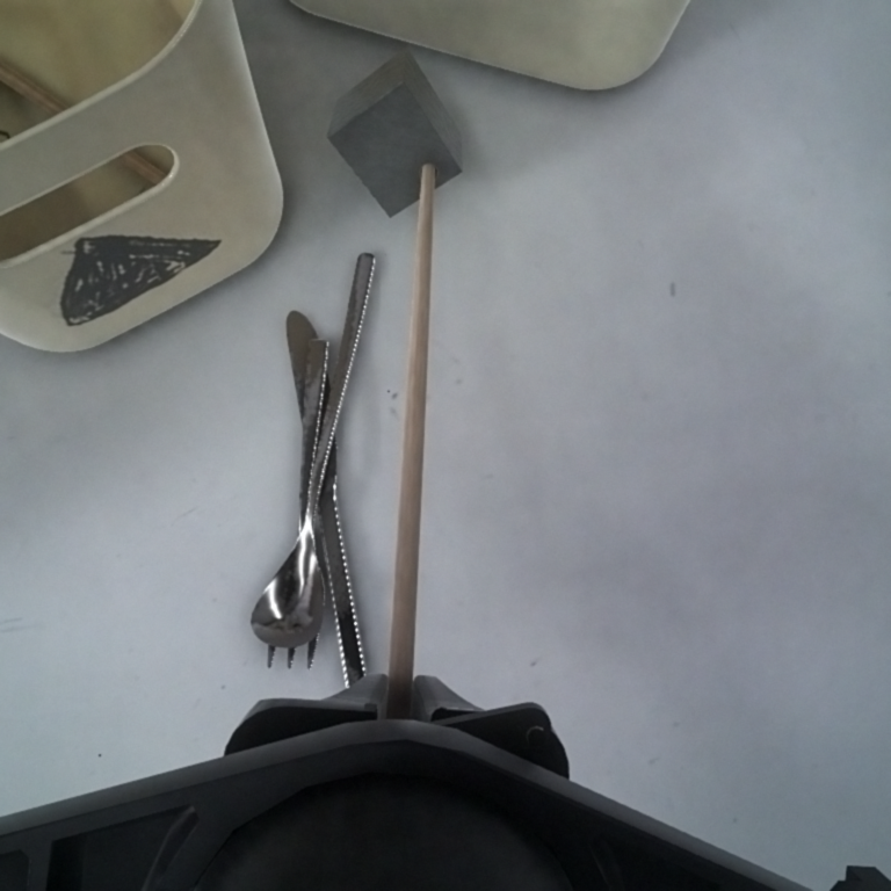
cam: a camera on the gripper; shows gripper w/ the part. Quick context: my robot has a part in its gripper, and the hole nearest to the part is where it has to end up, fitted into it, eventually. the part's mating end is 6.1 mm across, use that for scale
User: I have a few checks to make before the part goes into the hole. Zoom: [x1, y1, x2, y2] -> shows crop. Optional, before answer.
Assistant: [370, 120, 490, 240]
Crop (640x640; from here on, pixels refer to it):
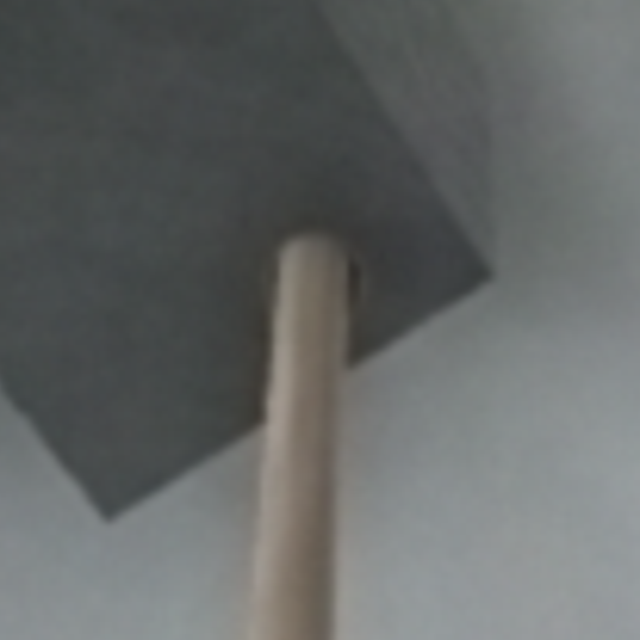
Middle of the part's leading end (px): (314, 257)
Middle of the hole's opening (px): (315, 283)
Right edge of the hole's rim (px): (361, 286)
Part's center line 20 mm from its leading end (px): (304, 425)
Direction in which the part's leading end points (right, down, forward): [0.03, -0.88, 0.47]
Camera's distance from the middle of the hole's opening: 31.2 cm
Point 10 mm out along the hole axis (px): (313, 340)
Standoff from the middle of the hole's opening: 3.7 mm
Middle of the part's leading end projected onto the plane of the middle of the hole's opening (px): (315, 237)
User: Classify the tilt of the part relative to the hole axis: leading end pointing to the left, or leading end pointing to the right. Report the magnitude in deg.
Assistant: Right, 1°
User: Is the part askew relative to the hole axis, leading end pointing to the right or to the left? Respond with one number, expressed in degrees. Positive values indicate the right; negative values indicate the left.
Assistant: 1
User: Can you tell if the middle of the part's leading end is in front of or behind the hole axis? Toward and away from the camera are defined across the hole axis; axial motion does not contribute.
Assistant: In front
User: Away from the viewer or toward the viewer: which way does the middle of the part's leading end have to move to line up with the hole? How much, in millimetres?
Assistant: Away, 4.0 mm
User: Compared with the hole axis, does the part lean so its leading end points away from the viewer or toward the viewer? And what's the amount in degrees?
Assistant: Toward, 13°
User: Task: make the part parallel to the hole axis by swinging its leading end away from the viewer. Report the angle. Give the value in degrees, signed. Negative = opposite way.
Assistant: 13
